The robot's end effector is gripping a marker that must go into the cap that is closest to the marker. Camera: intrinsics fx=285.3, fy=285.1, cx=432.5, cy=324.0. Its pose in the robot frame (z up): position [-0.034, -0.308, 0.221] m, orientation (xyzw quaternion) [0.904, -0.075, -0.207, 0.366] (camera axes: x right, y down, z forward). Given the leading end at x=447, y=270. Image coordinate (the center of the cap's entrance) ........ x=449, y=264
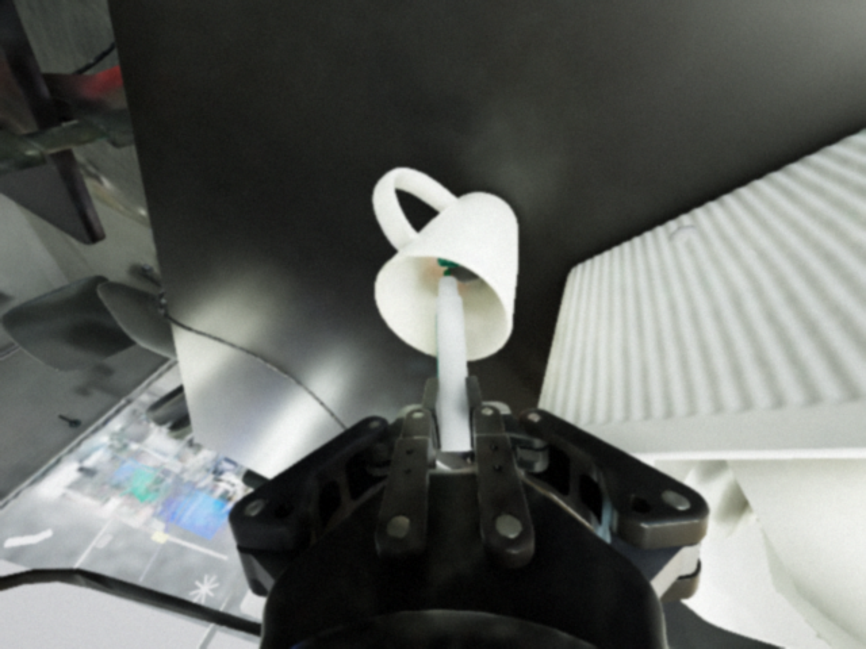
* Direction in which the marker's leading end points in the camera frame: [-0.03, -0.95, 0.31]
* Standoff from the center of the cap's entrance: 2.8 mm
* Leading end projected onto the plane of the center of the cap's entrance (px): x=447, y=266
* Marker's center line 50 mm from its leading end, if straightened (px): x=444, y=344
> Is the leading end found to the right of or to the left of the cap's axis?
Left
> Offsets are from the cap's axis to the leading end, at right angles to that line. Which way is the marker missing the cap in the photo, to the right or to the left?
It's missing it to the left.
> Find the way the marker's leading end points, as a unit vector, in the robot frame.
[-0.17, 0.50, -0.85]
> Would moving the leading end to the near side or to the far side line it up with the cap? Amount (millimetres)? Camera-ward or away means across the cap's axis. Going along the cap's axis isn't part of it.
Hard to tell from this view: probably between 8.0 mm to the near side and 7.0 mm to the far side. I'd look again from closer, or from another side.
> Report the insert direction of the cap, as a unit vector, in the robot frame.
[0.00, 0.68, -0.73]
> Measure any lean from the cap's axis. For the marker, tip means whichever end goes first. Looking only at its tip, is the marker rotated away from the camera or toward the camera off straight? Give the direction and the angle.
Away from the camera, 15.2°
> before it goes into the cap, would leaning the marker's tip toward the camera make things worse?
no
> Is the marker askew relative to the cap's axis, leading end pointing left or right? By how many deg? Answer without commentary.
Left, 4.5°
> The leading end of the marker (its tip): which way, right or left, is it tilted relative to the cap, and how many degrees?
Left, 4.5°
